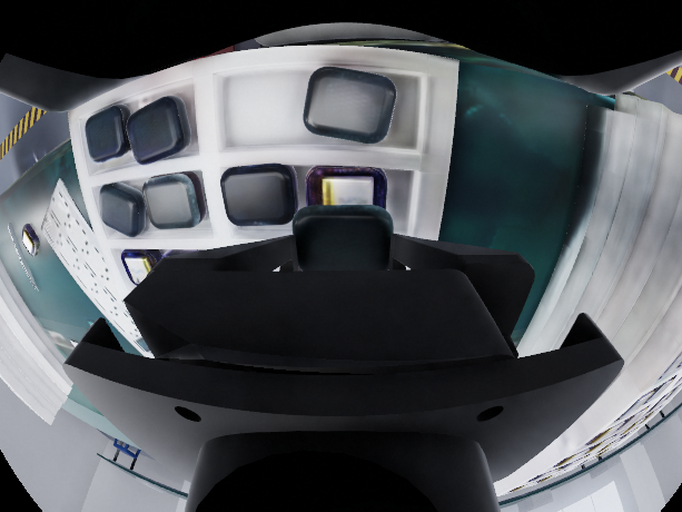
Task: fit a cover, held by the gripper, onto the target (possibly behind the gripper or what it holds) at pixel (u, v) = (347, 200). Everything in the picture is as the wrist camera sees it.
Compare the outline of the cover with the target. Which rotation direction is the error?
Counterclockwise

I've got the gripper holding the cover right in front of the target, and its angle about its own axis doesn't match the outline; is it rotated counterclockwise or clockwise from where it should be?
It's rotated 2° counterclockwise from where it should be.

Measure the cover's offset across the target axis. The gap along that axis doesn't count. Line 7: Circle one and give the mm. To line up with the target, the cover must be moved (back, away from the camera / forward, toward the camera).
Forward, toward the camera, 8.5 mm
